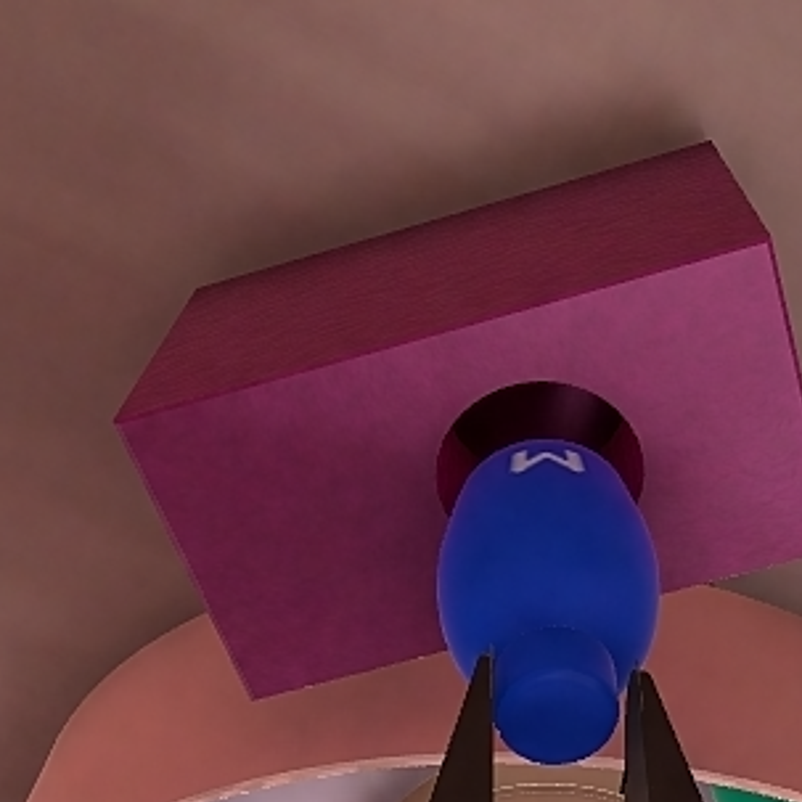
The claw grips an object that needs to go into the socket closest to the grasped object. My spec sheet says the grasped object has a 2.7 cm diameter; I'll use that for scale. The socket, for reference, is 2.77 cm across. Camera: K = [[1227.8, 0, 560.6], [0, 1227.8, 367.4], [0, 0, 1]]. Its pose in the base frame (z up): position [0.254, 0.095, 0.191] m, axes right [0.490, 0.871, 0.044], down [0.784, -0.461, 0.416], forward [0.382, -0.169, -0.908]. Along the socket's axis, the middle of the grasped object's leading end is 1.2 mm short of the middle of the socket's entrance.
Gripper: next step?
Move the object 4.8 mm towards the camera. Then slide it straight in.

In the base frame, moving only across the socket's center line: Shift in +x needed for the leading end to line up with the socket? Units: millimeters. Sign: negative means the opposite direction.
-4.4

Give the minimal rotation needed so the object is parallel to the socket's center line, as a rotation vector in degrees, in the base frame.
[0, -1, 0]

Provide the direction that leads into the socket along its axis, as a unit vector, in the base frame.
[0.00, 0.00, -1.00]

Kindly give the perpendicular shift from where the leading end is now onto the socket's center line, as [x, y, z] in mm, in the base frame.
[-4.4, 2.1, 0.0]
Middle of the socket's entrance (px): (540, 475)
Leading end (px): (543, 511)
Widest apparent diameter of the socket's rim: 208 px
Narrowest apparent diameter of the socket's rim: 181 px
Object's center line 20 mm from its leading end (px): (549, 600)
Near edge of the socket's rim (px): (534, 381)
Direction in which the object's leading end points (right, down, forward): [-0.05, -0.42, 0.90]
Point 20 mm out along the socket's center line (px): (545, 559)
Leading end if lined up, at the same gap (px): (540, 480)
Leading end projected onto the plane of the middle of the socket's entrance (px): (543, 506)
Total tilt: 1°
